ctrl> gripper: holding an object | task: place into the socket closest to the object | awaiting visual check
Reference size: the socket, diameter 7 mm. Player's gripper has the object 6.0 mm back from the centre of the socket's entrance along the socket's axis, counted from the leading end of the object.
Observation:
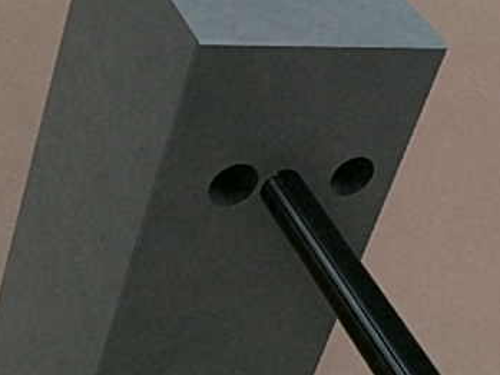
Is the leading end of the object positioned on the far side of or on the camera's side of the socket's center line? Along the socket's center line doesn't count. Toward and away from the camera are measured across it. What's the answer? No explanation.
Camera's side

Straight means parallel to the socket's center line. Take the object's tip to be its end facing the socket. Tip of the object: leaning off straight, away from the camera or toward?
Away

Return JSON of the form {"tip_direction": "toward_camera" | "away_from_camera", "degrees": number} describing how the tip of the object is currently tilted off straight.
{"tip_direction": "away_from_camera", "degrees": 3}

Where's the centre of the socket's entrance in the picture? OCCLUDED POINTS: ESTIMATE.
[233, 185]

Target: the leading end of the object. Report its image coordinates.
[281, 188]

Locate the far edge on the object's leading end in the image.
[289, 201]

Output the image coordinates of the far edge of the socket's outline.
[243, 200]

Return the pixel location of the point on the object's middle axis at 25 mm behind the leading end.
[371, 321]

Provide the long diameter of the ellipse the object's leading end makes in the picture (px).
46 px

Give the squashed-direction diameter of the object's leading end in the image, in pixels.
31 px

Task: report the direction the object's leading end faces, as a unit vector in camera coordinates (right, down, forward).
[-0.51, -0.47, 0.72]

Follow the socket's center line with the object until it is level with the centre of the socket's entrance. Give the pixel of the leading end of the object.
[262, 158]

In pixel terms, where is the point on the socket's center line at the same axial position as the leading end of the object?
[251, 215]

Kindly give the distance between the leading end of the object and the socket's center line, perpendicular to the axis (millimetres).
5.1 mm
